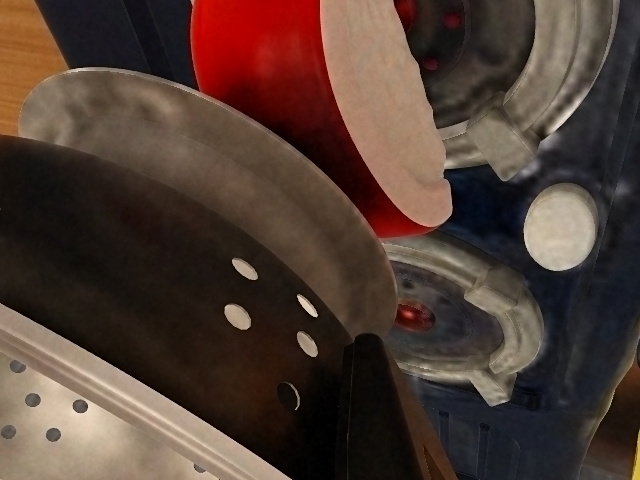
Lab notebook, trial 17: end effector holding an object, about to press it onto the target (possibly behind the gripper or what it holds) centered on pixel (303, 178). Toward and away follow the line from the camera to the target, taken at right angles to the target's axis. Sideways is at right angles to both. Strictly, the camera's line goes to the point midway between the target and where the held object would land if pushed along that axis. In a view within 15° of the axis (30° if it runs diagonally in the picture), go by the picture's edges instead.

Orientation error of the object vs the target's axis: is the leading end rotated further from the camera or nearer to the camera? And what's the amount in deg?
1° nearer
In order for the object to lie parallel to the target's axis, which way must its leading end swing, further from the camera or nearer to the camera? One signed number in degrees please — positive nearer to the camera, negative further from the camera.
-1
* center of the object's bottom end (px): [204, 235]
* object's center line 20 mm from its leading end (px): [131, 349]
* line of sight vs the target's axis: 53°
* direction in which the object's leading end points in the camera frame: [0.39, -0.75, 0.53]
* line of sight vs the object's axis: 62°
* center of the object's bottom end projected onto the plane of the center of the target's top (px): [253, 157]
